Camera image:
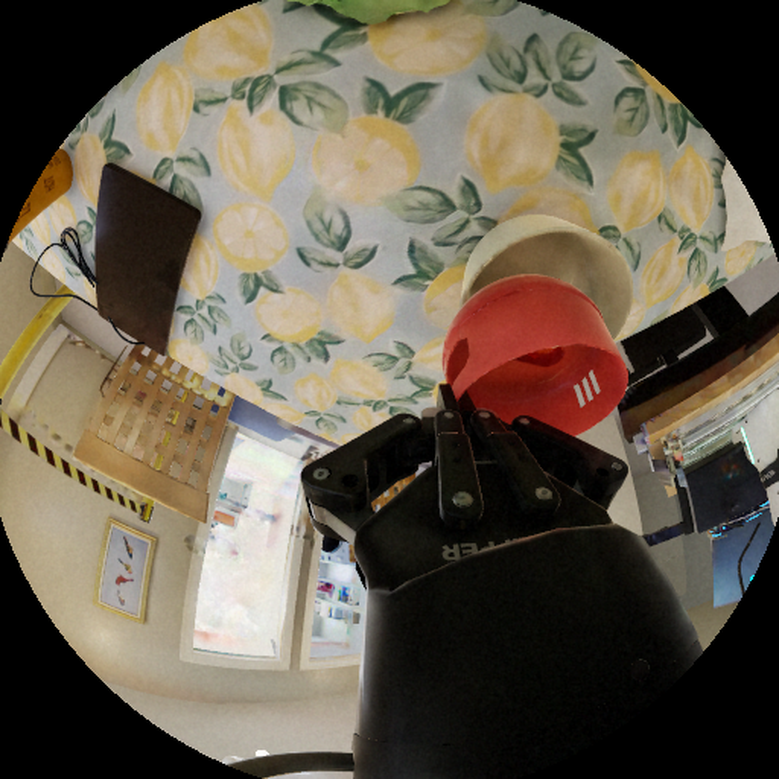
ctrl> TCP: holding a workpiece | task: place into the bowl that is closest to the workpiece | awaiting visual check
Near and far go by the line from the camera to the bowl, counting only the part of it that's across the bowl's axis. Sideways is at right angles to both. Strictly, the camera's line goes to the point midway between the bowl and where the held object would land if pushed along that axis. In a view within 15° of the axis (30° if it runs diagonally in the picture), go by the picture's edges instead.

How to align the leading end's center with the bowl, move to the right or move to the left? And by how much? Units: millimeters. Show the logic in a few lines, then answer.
Leading end at [518, 333], bowl at [552, 318]
Gap along the axis ≈ 2.0 mm
Pushed straight in, it lands at [518, 331]
Its miss has a component of 37.2 px to the left
Scale that way ≈ 1.27 px/mm
Offset = 37.2 / 1.27 = 29.3 mm
So: right, 29.3 mm
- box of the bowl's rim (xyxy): [462, 231, 630, 376]
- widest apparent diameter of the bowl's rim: 176 px
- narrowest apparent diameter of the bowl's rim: 135 px
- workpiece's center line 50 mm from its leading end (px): [535, 387]
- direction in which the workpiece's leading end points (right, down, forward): [0.06, -0.81, 0.58]
